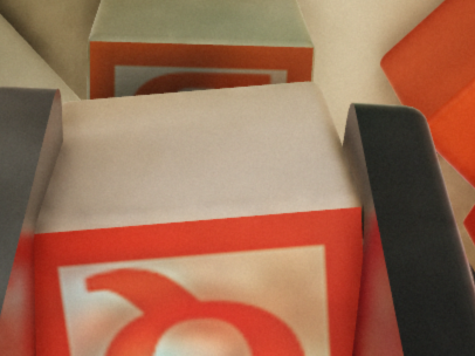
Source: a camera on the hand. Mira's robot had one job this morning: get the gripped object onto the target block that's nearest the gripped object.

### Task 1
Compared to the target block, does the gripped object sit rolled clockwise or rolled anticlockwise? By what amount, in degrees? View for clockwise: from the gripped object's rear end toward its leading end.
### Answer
7 deg anticlockwise
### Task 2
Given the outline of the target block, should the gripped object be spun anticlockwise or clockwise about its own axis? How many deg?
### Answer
7 deg clockwise
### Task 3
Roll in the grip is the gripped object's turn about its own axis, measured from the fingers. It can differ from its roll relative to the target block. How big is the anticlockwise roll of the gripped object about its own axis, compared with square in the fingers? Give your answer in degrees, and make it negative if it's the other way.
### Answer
7
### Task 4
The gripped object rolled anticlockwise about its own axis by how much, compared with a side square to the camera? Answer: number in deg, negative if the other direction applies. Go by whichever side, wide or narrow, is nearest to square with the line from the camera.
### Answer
4
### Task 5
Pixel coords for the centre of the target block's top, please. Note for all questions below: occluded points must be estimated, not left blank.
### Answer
(198, 146)
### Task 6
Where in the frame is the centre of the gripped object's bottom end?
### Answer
(199, 208)
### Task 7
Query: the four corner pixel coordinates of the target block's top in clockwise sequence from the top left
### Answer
(85, 37), (317, 43), (302, 248), (86, 243)
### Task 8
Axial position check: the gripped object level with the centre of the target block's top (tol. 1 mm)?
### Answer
no
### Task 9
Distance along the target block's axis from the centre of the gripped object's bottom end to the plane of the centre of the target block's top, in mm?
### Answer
16 mm
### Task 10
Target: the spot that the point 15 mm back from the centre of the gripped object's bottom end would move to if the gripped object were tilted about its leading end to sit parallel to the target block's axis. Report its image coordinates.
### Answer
(201, 279)
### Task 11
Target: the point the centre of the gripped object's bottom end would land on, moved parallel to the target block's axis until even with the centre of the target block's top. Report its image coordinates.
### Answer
(198, 149)
